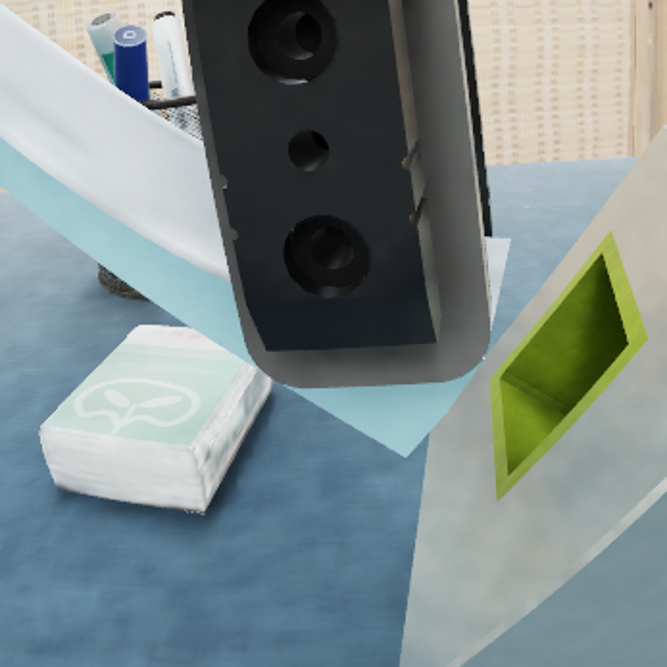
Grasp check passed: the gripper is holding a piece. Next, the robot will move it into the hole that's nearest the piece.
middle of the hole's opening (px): (555, 362)
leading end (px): (462, 357)
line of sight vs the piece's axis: 76 degrees
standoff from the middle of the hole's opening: 11.8 mm
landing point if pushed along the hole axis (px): (547, 406)
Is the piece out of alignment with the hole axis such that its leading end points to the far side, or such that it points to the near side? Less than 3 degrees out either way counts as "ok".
ok
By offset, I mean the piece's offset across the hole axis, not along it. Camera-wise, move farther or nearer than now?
Farther
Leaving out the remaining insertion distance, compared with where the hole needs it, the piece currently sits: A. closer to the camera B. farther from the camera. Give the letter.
A
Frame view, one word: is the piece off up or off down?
down
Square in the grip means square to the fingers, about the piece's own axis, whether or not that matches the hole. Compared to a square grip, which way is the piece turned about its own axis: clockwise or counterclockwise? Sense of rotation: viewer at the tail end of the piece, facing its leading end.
clockwise
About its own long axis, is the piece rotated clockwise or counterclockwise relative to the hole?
clockwise
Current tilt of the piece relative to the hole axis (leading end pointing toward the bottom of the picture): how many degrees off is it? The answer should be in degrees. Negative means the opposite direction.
-1
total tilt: 2 degrees
